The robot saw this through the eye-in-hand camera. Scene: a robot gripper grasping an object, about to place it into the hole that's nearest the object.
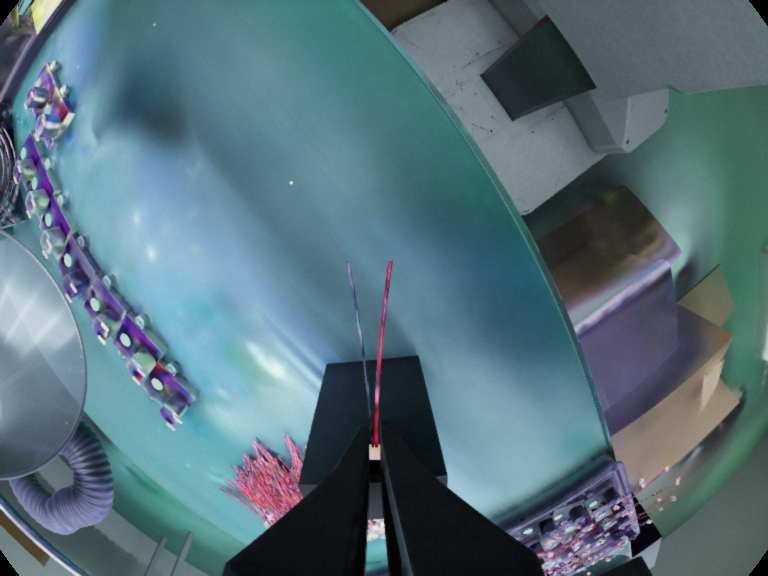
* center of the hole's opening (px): (375, 467)
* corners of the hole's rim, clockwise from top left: (364, 461), (386, 459), (387, 473), (364, 475)
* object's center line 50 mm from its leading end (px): (372, 337)
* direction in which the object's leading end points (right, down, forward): [0.00, 0.96, 0.28]
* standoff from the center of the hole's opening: 3.9 mm
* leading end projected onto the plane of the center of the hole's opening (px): (376, 463)
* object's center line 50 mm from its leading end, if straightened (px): (355, 340)
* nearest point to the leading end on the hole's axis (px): (374, 460)

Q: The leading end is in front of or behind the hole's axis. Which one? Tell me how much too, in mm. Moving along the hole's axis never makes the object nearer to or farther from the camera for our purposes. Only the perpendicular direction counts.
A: behind, 1.7 mm

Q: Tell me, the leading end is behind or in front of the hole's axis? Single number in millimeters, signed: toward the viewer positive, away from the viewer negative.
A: -1.7

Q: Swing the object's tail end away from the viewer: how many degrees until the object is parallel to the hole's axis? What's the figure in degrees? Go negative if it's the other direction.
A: -0.5

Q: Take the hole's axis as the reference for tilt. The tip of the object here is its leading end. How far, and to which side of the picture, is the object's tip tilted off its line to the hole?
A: 5.8° to the left

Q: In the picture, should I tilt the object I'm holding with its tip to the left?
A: No

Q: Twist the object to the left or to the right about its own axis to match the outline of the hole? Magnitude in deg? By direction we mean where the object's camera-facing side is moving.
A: Hard to tell from this view: probably between 17.0° left and 10.0° right. A closer look or another angle would help.

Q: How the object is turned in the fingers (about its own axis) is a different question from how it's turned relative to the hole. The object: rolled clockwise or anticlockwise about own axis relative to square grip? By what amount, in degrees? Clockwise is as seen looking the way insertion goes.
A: Unclear from this view: somewhere between 14.0° clockwise and 14.0° anticlockwise. I'd look again from closer, or from another side.
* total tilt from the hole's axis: 5.8°
